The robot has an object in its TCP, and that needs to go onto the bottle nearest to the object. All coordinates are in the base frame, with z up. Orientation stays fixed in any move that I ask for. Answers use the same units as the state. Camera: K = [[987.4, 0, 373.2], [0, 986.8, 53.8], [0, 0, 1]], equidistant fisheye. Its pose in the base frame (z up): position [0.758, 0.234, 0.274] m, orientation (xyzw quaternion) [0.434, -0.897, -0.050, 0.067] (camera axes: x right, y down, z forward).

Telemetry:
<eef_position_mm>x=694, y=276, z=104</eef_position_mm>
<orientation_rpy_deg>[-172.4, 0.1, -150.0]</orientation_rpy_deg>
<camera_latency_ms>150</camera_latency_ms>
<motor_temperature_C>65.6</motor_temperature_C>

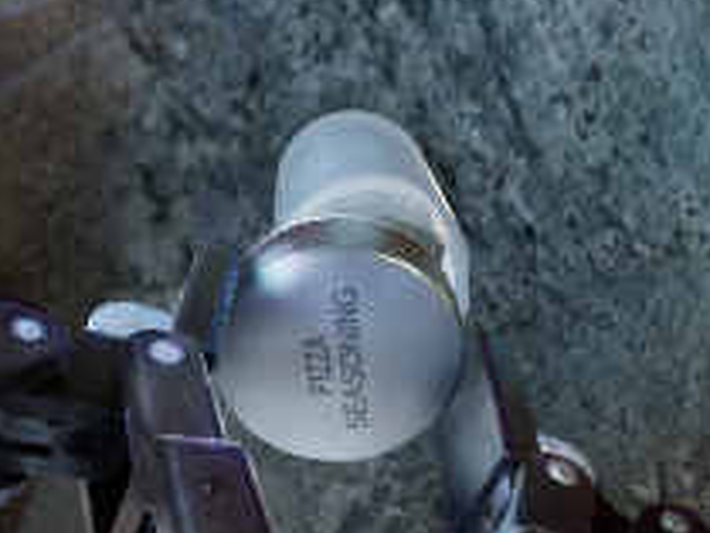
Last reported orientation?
[-172.4, 0.1, -150.0]
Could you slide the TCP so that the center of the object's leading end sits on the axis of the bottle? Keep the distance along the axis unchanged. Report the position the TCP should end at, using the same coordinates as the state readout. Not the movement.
x=688, y=270, z=104
